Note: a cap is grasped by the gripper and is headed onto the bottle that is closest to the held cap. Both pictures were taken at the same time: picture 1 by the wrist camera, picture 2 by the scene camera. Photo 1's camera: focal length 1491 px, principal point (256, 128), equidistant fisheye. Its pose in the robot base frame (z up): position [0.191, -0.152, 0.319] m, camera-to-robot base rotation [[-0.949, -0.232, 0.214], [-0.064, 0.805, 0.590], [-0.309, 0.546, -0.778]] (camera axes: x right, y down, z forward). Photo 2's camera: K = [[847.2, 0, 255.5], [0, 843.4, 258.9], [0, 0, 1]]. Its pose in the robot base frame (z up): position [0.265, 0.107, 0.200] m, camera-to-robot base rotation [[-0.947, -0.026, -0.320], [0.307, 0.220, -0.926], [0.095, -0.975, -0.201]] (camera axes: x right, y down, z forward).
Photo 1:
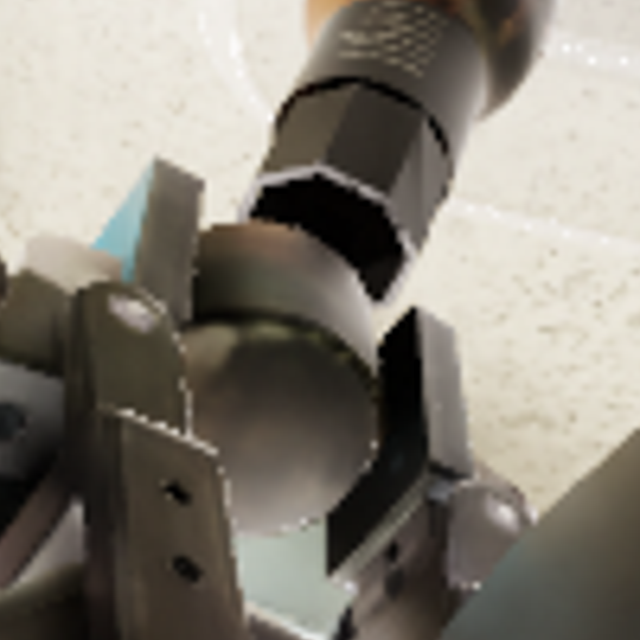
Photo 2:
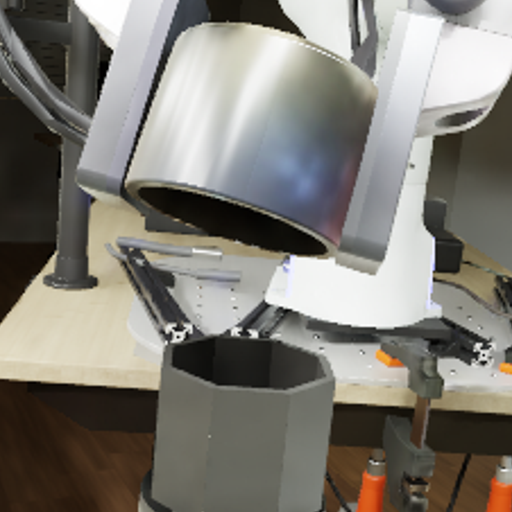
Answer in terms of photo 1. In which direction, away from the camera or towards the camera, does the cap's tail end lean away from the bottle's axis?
Towards

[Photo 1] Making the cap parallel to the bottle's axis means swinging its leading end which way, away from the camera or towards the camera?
Towards

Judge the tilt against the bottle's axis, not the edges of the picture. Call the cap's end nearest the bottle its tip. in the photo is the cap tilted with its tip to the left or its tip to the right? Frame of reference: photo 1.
left

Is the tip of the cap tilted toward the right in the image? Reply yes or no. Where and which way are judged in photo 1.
no
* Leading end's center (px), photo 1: (246, 331)
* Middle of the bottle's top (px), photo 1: (322, 244)
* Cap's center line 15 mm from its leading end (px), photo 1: (246, 391)
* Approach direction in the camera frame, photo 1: [0.31, -0.55, 0.78]
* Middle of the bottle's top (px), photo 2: (247, 361)
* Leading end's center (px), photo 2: (231, 224)
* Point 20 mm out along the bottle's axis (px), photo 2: (259, 235)
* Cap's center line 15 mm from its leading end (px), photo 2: (260, 131)
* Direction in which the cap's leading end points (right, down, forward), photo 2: [-0.29, 0.95, -0.13]
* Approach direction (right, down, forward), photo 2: [-0.09, 0.98, 0.20]
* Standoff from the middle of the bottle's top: 21.5 mm
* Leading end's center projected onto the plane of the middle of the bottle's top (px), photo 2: (219, 361)
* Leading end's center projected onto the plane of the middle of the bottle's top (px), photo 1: (293, 236)
